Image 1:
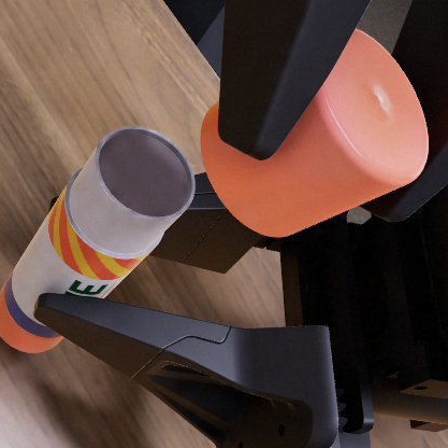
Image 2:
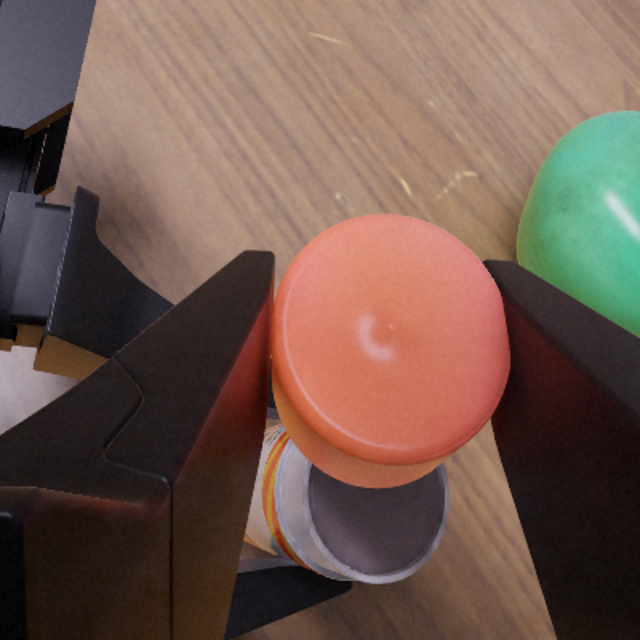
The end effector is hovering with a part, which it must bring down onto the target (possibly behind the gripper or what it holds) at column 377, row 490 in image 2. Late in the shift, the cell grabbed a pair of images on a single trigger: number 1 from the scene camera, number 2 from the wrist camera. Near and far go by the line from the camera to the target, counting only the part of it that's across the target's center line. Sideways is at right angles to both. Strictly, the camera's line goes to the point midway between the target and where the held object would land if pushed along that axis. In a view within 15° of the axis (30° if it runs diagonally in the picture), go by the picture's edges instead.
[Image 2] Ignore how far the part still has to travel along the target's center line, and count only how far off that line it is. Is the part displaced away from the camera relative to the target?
No
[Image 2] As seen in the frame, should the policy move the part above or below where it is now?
Below
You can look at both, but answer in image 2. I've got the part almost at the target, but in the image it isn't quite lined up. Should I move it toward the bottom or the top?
bottom
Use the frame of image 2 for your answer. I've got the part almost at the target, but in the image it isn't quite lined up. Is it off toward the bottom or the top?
top
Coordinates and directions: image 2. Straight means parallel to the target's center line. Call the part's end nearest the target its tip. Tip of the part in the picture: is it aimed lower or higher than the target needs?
lower
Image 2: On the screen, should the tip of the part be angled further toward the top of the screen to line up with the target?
Yes
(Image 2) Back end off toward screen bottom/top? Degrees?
Toward screen top, 6°
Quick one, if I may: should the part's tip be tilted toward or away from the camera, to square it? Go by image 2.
Toward
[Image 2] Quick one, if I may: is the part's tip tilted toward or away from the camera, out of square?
Away
